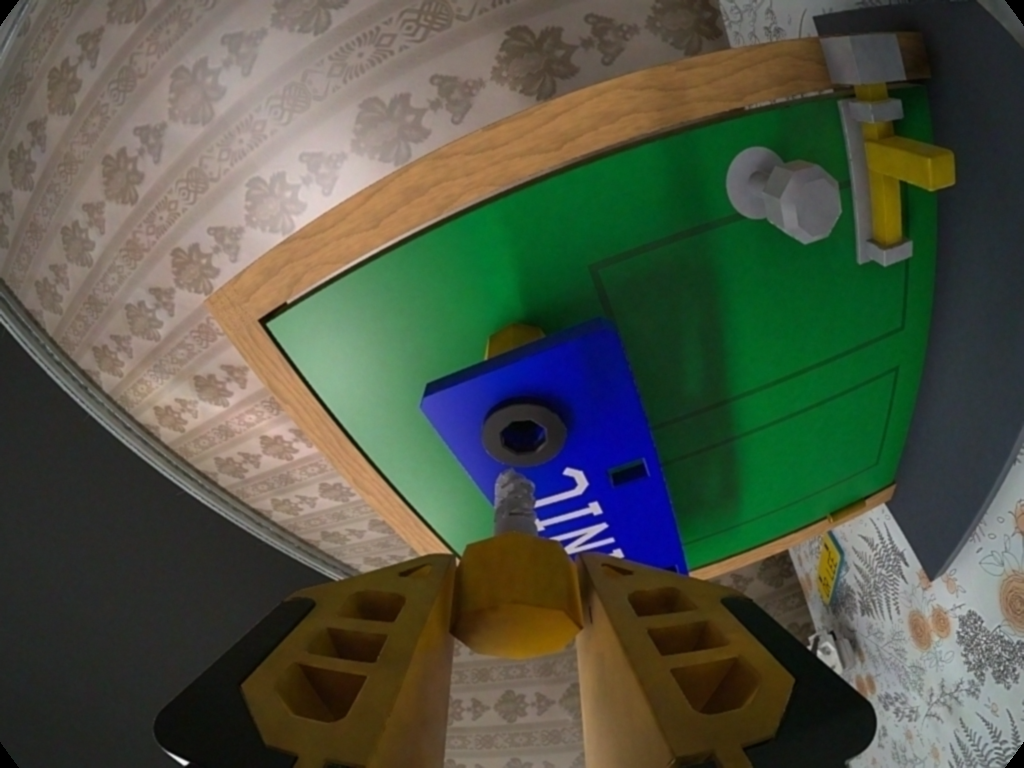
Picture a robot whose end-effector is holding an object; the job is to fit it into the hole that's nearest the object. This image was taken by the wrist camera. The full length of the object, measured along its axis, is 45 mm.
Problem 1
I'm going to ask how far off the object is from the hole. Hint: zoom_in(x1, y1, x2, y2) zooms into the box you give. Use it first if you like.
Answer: zoom_in(410, 320, 700, 610)
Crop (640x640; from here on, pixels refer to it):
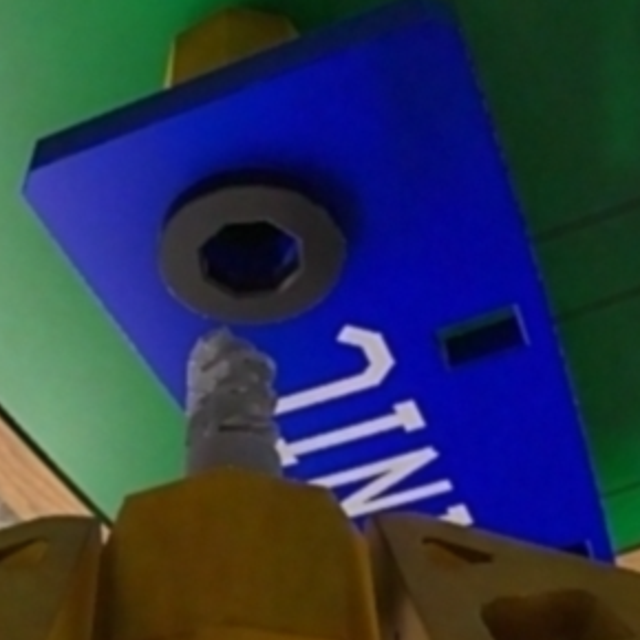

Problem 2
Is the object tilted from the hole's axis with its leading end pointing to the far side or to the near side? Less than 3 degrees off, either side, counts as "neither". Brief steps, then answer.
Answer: Leading end at (231, 353)
30 mm back along its center line: (233, 560)
If it were straight, that would be at (232, 575)
The difference has a component of 13.5 px to the near side
At about 4.88 px/mm, that's 13.5 / 4.88 = 2.8 mm
Its rear end leans asin(2.8 / 30) = 5° that way, so its leading end points to the far side
Final answer: Far side

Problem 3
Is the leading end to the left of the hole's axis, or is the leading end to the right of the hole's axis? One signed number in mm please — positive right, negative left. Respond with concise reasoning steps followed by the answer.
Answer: Leading end at (231, 353), hole at (251, 260)
Gap along the axis ≈ 12.9 mm
Pushed straight in, it lands at (230, 279)
Its miss has a component of 20.7 px left
Scale that way ≈ 7.83 px/mm
Offset = 20.7 / 7.83 = 2.6 mm
Final answer: -2.6

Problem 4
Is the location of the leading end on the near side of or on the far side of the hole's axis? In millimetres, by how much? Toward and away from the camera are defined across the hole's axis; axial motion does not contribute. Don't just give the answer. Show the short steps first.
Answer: Leading end at (231, 353), hole at (251, 260)
Gap along the axis ≈ 12.9 mm
Pushed straight in, it lands at (230, 279)
Its miss has a component of 18.3 px to the far side
Scale that way ≈ 5.72 px/mm
Offset = 18.3 / 5.72 = 3.2 mm
Final answer: 3.2 mm to the far side
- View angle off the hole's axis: 42 degrees
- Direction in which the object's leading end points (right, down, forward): [0.00, -0.50, 0.87]
